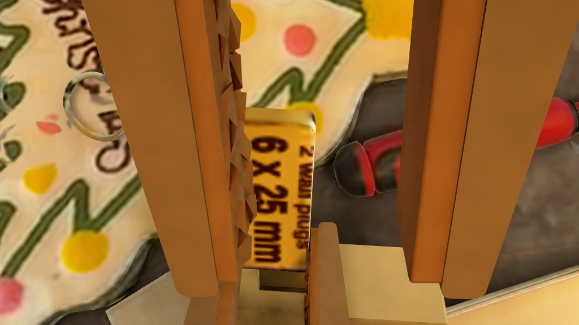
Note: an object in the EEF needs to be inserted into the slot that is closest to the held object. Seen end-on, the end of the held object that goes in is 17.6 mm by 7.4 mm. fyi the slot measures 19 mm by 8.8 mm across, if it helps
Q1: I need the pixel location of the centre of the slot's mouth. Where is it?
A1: (292, 278)
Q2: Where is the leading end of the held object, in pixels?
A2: (273, 262)
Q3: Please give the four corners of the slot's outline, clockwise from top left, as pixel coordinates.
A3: (258, 262), (328, 266), (327, 294), (255, 290)
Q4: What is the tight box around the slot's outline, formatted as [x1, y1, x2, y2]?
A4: [255, 262, 328, 294]
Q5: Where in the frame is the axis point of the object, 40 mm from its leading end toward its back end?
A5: (277, 122)
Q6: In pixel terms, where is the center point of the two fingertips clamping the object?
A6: (274, 239)
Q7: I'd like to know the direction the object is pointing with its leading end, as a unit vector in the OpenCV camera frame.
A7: [-0.04, 0.85, 0.52]
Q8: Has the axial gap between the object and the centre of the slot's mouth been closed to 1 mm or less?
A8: No
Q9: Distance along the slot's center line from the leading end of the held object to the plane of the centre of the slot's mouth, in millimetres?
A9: 10 mm
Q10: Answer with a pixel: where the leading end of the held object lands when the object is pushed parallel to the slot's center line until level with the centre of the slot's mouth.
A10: (273, 283)
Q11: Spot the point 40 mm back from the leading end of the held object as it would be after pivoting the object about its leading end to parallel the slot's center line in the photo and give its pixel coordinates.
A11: (272, 145)
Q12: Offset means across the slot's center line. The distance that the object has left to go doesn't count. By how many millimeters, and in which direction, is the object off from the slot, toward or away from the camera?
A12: 2 mm toward the camera
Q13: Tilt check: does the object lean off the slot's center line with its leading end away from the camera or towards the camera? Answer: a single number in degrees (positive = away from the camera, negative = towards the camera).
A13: -13
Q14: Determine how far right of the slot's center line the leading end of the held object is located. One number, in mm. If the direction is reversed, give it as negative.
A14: -5
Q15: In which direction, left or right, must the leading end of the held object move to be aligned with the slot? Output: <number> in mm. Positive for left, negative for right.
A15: -5
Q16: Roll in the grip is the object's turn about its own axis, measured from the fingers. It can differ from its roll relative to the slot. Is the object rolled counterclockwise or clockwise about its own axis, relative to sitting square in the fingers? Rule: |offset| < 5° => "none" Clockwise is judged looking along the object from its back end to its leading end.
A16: none
